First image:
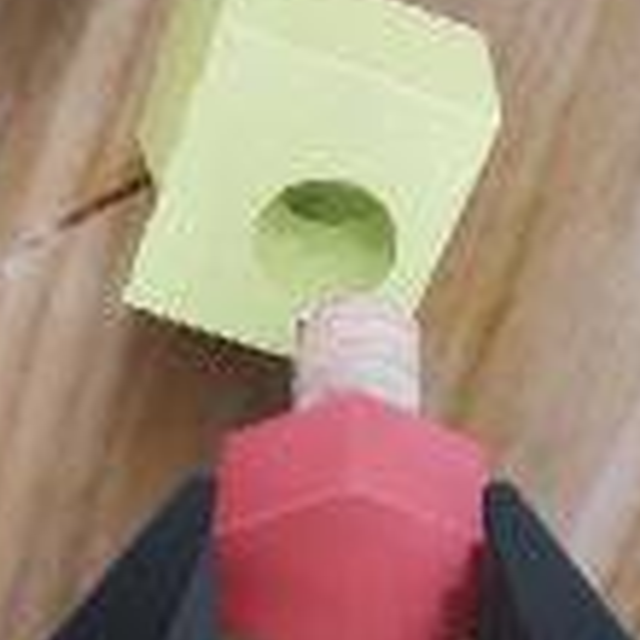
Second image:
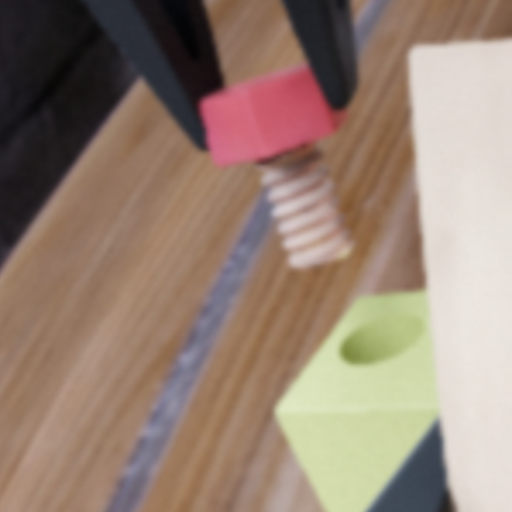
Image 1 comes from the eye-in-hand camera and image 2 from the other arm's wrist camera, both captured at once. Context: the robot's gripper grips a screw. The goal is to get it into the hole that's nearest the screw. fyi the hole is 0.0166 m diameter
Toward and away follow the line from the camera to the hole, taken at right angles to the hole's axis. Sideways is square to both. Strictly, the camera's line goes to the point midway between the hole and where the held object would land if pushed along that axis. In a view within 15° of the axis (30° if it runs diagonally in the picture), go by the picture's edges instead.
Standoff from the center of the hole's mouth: 18.6 mm
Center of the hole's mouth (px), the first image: (325, 243)
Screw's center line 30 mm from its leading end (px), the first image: (350, 562)
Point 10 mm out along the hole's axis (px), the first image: (322, 288)
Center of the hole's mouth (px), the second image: (381, 338)
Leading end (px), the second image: (324, 258)

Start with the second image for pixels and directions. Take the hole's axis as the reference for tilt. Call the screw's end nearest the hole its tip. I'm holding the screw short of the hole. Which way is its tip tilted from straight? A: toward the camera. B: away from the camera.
A

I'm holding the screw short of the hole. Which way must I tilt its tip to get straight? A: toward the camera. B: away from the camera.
B
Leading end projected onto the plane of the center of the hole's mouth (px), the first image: (360, 242)
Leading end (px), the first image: (358, 330)

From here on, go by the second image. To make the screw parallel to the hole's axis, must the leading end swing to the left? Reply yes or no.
No

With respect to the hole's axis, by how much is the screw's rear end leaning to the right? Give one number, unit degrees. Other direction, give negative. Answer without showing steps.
2
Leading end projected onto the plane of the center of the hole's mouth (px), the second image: (361, 344)

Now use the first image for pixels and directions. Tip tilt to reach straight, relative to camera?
8° away from the camera.

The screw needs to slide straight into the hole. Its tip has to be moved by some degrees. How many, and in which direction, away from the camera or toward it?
8 degrees, away from the camera.

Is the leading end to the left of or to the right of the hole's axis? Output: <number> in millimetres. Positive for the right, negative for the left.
4.0
